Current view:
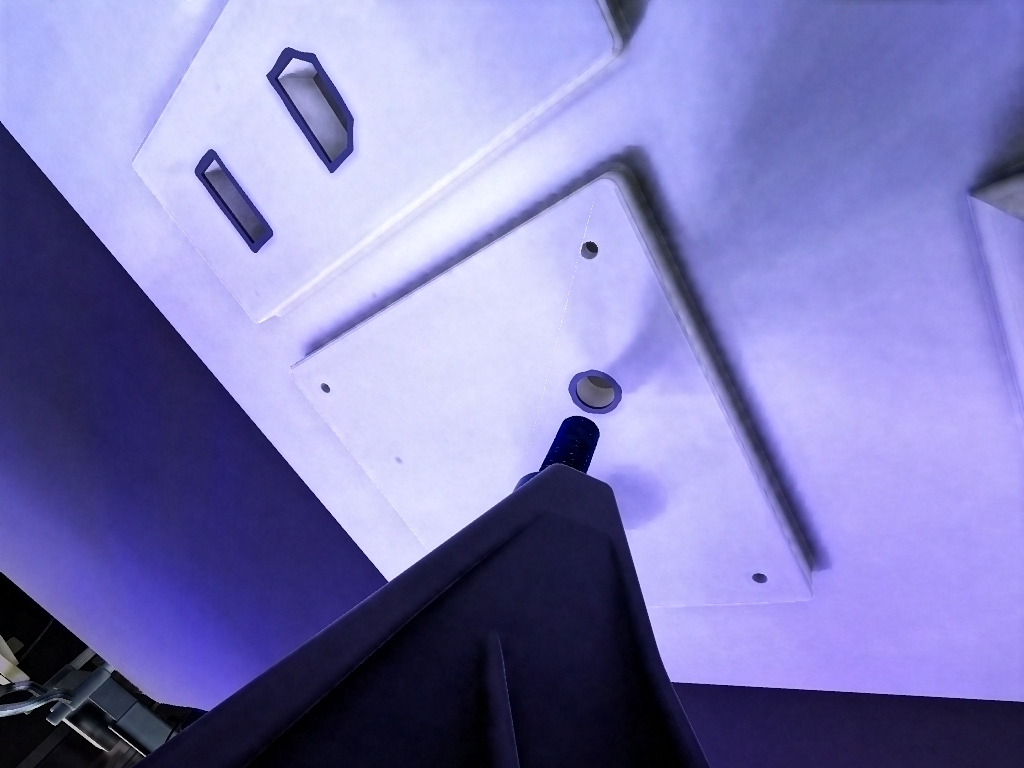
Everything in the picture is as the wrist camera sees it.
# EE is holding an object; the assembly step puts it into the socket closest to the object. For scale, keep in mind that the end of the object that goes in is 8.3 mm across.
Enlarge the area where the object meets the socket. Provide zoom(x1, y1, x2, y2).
zoom(510, 370, 650, 510)
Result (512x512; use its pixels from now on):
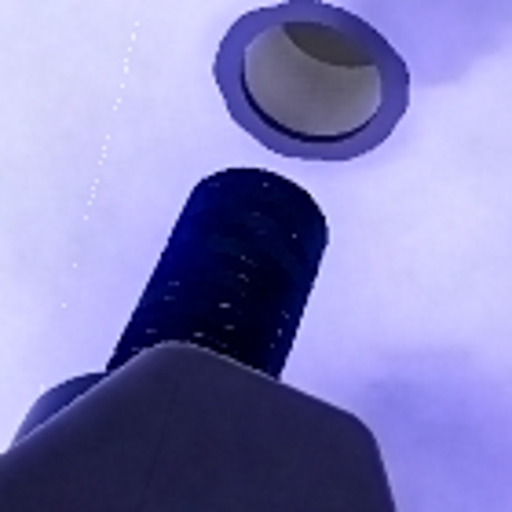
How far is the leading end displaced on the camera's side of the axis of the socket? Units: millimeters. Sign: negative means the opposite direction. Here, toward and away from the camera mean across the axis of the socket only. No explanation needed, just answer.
-1.7
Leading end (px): (257, 221)
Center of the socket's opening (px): (309, 83)
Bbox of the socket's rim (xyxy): [239, 21, 381, 143]
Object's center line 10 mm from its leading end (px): (208, 335)
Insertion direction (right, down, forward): [0.37, -0.50, 0.78]
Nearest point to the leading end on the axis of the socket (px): (259, 197)
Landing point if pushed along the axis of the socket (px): (307, 106)
